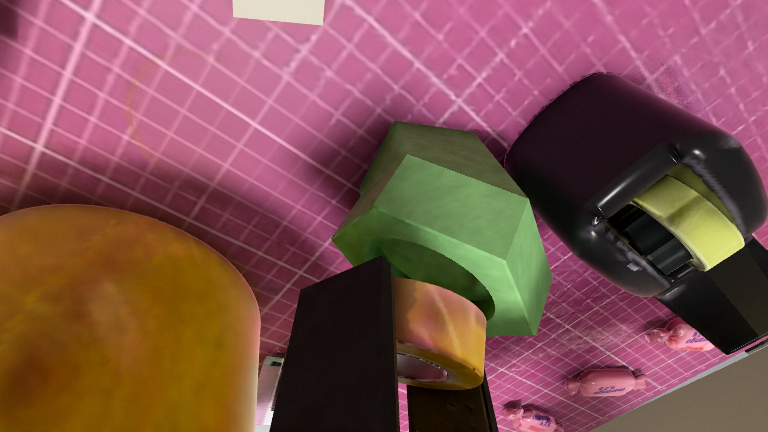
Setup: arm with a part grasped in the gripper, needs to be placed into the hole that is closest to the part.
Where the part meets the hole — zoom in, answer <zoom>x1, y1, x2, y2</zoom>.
<zoom>270, 140, 540, 410</zoom>
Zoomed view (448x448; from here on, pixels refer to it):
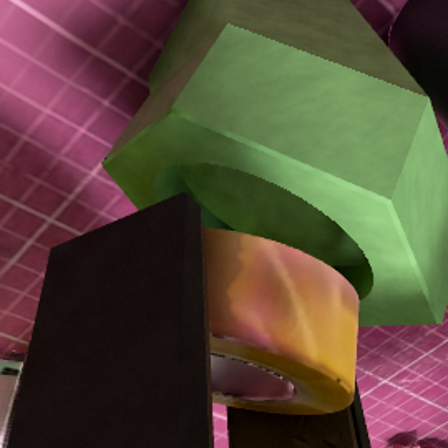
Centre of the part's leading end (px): (229, 284)
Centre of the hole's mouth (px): (256, 239)
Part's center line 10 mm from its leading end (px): (219, 339)
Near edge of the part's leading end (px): (252, 233)
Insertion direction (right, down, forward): [0.47, -0.73, 0.50]
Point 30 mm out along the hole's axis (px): (184, 383)

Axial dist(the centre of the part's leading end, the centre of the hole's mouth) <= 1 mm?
No
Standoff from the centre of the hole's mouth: 12 mm
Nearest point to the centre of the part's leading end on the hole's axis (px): (229, 293)
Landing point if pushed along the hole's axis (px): (257, 228)

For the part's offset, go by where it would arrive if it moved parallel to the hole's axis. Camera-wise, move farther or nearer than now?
Farther

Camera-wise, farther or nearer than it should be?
Nearer

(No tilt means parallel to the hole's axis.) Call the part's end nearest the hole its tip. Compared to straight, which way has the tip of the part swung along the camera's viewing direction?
Away from the camera

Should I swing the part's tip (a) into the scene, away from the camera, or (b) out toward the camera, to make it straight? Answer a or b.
b

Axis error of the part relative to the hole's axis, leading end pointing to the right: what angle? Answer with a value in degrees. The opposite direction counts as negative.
-15.4
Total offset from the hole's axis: 5 mm
